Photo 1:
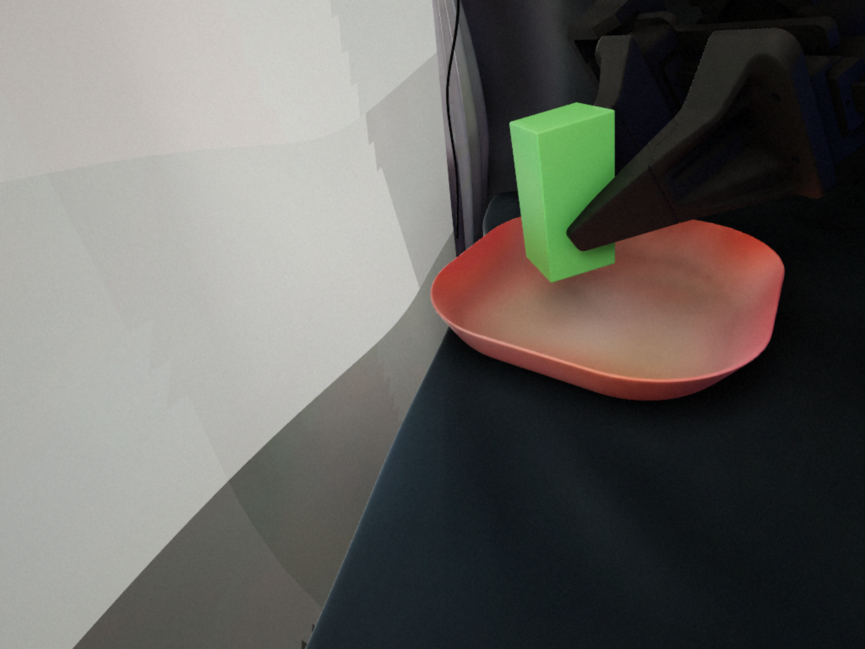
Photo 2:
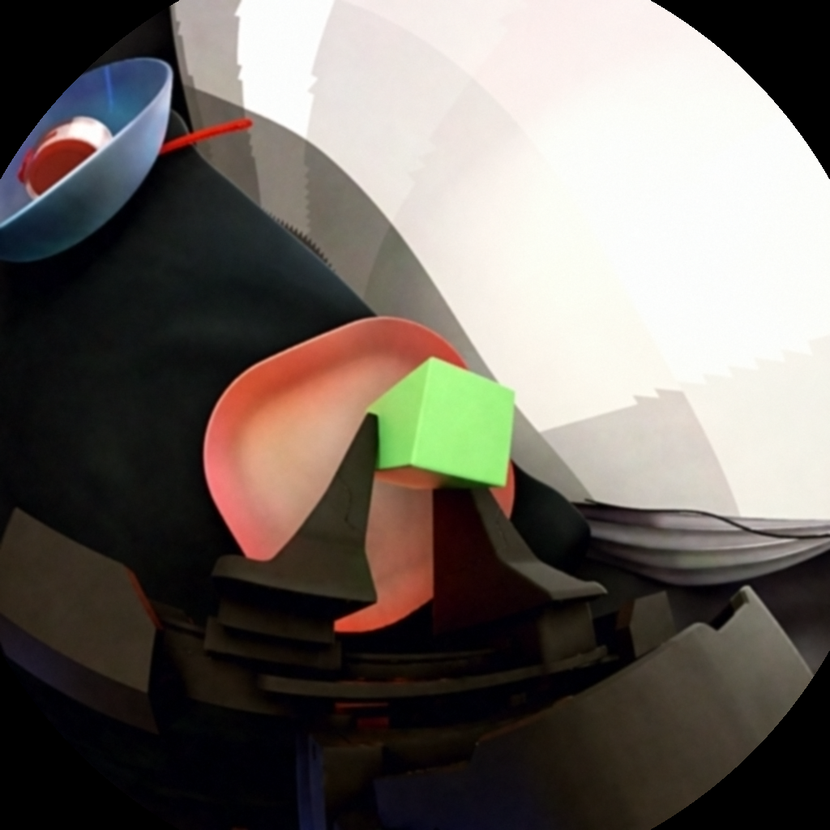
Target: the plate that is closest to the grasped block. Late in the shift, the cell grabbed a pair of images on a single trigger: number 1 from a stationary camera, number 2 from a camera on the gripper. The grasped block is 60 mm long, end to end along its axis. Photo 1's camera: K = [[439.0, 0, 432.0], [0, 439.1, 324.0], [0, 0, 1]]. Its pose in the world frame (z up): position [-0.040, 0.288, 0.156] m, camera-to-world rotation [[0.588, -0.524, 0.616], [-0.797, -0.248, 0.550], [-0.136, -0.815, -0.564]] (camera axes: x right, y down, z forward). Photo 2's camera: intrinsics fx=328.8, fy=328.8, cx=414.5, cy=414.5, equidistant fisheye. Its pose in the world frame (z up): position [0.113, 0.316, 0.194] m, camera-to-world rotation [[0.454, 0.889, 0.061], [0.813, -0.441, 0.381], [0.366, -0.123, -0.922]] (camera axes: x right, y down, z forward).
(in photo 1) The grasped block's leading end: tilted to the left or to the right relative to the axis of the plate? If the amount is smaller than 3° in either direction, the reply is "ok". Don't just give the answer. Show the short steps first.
Leading end at (568, 260)
50 mm back along its center line: (560, 143)
If it were straight, that would be at (573, 141)
The difference has a component of 13.0 px to the left
At about 2.76 px/mm, that's 13.0 / 2.76 = 4.7 mm
Its tail end leans asin(4.7 / 50) = 5° that way, so its leading end points to the right
Final answer: right

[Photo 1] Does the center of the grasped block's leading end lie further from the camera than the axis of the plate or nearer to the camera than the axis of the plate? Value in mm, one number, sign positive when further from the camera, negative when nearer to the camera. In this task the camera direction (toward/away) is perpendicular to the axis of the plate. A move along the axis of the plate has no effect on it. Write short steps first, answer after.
Photo 1: leading end at (568, 260), plate at (596, 268)
Photo 2: leading end at (391, 448), plate at (376, 476)
Let g be the gap along the axis, d the offset away from photo 1's camera, and s the offset to the right in photo 1
s ≈ -11.9 mm
In photo 1 it looks 3.2 mm out along the axis: 0.88 g + 0.47 d + 0.02 s = 3.2
In photo 2 it looks 3.4 mm out along the axis: 0.26 g + 0.84 d - 0.47 s = 3.4
Solving: g = 6.4 mm, d = -4.6 mm
Final answer: -4.6

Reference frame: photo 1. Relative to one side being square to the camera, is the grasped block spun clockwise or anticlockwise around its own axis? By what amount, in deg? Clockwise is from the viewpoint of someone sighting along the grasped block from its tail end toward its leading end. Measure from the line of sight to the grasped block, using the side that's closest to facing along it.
anticlockwise, 23°
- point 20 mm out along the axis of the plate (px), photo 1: (599, 226)
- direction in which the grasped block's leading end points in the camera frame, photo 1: [0.23, 0.81, 0.55]
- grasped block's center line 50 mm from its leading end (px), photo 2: (451, 429)
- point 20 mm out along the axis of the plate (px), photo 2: (390, 479)
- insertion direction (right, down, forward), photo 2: [-0.37, 0.12, 0.92]
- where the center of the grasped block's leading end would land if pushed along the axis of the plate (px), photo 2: (386, 449)
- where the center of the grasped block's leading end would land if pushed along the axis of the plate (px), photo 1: (567, 272)

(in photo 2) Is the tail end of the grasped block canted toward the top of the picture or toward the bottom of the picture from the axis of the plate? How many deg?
up, 5°

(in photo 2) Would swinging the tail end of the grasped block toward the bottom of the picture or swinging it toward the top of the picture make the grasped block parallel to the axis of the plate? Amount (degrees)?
down, 5°
